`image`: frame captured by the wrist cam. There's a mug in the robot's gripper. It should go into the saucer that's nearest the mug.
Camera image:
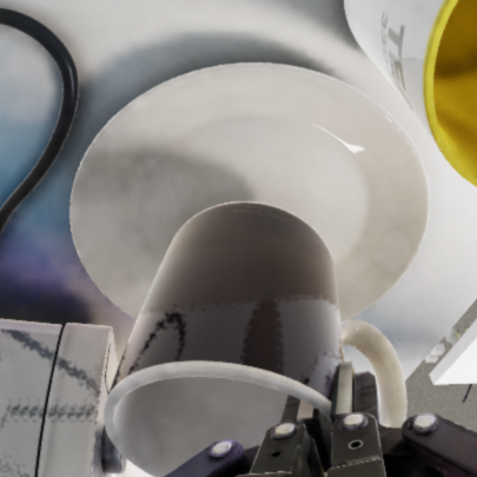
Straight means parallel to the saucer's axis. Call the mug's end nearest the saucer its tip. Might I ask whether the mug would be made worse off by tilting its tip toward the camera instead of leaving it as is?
No

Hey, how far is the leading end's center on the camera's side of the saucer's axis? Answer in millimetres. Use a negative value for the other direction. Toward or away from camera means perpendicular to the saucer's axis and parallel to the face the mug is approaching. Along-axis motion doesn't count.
-10.4

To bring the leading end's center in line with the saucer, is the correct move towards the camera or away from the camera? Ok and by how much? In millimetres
10.4 mm towards

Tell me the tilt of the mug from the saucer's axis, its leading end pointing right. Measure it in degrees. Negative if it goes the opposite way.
8

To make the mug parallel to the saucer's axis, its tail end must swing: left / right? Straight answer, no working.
right

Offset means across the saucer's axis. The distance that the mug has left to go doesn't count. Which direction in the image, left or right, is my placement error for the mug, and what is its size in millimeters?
Left, 1.5 mm

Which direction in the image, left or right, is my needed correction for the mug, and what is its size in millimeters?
Right, 1.5 mm
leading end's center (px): (250, 274)
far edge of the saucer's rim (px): (257, 344)
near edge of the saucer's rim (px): (247, 68)
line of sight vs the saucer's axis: 42°
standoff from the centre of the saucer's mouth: 11.9 mm
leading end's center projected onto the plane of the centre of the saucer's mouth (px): (249, 257)
